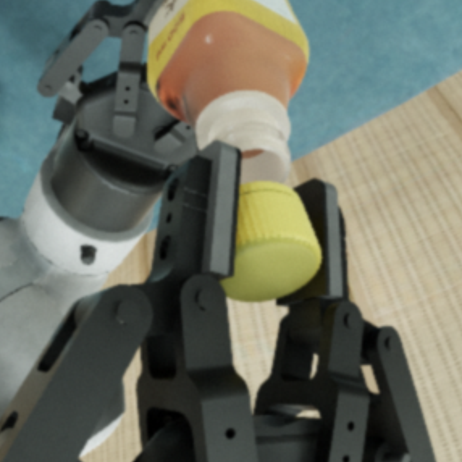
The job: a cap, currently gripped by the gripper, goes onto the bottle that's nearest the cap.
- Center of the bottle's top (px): (252, 173)
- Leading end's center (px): (252, 217)
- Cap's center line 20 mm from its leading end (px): (268, 270)
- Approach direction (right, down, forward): [-0.17, -0.62, 0.76]
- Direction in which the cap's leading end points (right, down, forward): [-0.22, -0.56, 0.80]
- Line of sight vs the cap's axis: 49°
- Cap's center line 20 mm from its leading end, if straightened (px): (264, 274)
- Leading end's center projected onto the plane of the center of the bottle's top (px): (243, 178)

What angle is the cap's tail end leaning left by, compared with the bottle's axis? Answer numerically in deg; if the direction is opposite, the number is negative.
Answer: -4

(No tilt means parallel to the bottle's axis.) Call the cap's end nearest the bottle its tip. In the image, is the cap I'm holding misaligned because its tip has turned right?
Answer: No

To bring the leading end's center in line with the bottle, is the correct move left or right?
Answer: Right

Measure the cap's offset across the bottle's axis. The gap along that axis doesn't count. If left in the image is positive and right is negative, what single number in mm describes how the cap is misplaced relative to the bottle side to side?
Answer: +3 mm

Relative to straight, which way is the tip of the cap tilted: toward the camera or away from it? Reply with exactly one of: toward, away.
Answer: away

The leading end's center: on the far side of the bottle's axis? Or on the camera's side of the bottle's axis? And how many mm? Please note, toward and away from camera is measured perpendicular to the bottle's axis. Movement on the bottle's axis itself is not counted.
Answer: Far side, 1 mm

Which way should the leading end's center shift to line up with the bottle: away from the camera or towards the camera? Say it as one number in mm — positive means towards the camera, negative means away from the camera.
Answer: 1
